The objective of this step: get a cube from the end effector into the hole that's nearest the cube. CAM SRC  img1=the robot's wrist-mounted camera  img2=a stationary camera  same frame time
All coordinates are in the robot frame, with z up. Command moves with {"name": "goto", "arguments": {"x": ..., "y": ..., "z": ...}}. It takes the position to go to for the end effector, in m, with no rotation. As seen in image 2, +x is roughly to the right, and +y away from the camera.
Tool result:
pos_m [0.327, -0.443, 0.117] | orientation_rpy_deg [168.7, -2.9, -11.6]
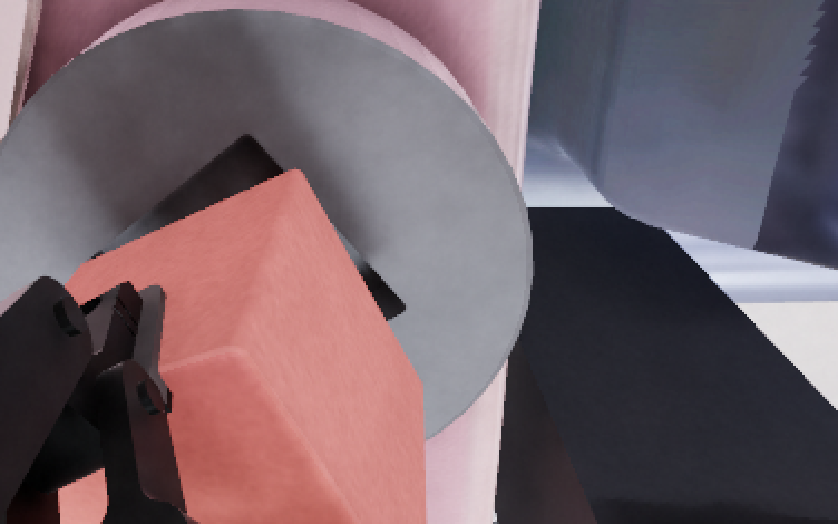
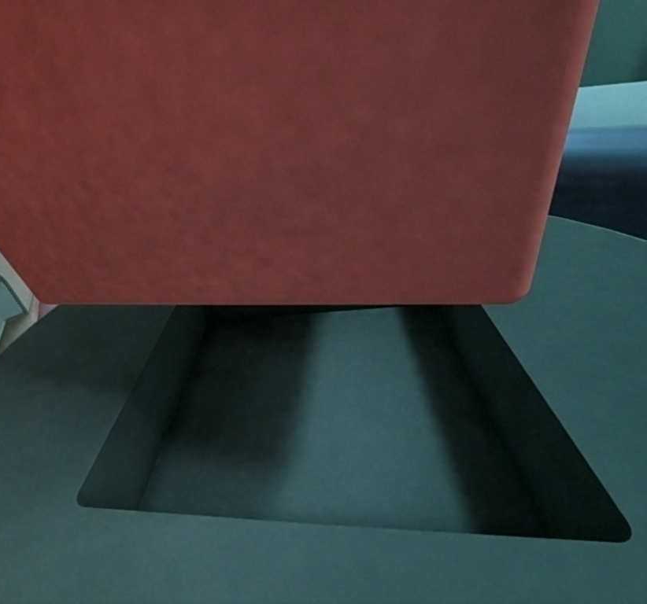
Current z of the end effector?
0.117 m
